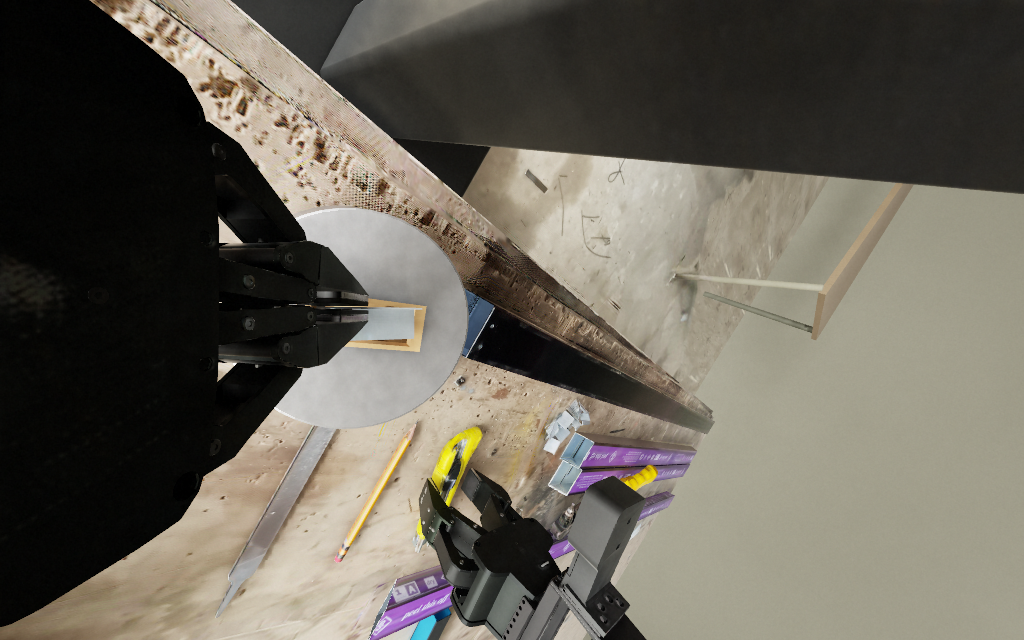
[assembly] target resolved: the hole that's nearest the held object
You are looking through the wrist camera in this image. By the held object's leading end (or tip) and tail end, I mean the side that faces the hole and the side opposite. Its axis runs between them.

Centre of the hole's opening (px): (364, 323)
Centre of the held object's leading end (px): (368, 323)
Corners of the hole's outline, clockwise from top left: (312, 295), (415, 309), (409, 346), (306, 338)
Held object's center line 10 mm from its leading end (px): (371, 324)
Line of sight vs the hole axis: 10°

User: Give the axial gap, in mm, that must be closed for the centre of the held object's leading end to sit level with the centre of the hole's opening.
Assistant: Can't tell exactly from nearly end-on: probably 2 to 23 mm. A side view would help.
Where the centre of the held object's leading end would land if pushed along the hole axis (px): (366, 320)
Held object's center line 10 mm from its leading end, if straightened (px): (370, 326)
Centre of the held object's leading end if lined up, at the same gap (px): (366, 326)

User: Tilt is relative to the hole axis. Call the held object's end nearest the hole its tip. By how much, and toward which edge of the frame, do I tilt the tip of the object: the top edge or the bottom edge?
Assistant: 7° toward the top edge

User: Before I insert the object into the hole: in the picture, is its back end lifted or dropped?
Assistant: Lifted

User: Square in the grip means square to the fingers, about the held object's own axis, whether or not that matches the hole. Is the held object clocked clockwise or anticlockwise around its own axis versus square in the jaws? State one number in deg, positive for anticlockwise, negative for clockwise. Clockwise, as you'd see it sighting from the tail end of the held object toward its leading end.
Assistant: +1

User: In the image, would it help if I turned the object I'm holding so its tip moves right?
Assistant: Yes

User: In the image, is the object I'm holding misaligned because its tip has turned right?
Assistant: No

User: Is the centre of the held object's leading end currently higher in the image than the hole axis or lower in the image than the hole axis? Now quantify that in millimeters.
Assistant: 1.2 mm higher

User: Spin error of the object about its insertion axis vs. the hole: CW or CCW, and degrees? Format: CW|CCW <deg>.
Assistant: CCW 7
